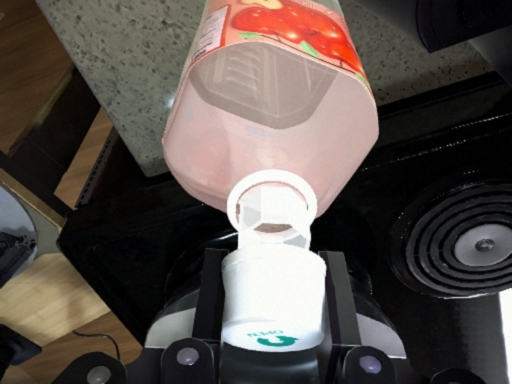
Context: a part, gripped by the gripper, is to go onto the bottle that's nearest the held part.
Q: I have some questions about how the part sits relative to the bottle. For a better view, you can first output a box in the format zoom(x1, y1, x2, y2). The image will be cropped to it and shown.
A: zoom(140, 134, 390, 384)
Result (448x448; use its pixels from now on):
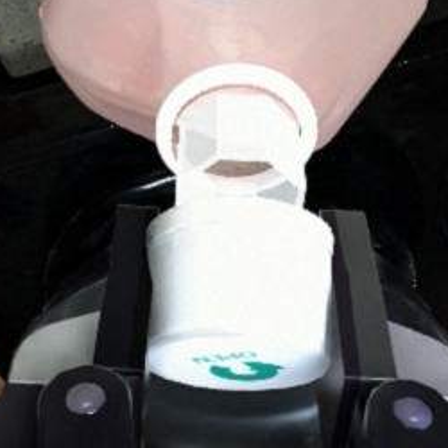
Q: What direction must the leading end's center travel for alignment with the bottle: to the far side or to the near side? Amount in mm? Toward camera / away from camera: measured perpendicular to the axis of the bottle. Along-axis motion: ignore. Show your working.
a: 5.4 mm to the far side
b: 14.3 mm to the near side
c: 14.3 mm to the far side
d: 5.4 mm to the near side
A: Leading end at [239, 238], bottle at [239, 203]
Gap along the axis ≈ 13.9 mm
Pushed straight on, it lands at [238, 181]
Its miss has a component of 21.7 px to the near side
Scale that way ≈ 4.02 px/mm
Offset = 21.7 / 4.02 = 5.4 mm
So: a
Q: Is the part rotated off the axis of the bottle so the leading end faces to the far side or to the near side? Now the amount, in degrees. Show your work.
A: If it were straight, the part would be seen about 46° from end-on
It's seen about 65° from end-on
Its rear end leans 65 - 46 = 19° to the far side, so its leading end points to the near side
So: 19 degrees to the near side
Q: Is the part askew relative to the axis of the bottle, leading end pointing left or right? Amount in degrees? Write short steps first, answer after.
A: Leading end at [239, 238]
20 mm back along its center line: [238, 356]
If it were straight, that would be at [241, 335]
The difference has a component of 4.0 px left
At about 6.58 px/mm, that's 4.0 / 6.58 = 0.6 mm
Its rear end leans asin(0.6 / 20) = 2° that way, so its leading end points right
So: 2 degrees right
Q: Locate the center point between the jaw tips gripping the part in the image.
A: [236, 246]
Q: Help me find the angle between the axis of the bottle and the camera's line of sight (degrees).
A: 44
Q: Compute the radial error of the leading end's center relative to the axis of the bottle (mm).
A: 5.4
